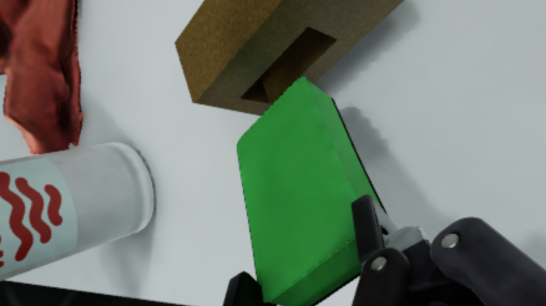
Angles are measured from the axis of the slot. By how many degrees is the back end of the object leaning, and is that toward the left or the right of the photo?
2°, toward the left.

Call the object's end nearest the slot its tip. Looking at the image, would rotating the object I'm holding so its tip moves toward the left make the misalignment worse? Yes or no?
No

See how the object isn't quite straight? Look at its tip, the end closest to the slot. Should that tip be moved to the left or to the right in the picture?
Left

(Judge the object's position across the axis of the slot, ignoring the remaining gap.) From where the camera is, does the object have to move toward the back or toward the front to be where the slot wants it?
front

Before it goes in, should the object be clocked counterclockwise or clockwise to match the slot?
counterclockwise

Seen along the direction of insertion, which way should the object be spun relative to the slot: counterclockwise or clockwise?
It should be spun counterclockwise.

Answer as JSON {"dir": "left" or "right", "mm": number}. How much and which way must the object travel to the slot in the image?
{"dir": "right", "mm": 12}

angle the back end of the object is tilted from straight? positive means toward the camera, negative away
+24°

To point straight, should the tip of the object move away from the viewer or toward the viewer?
toward
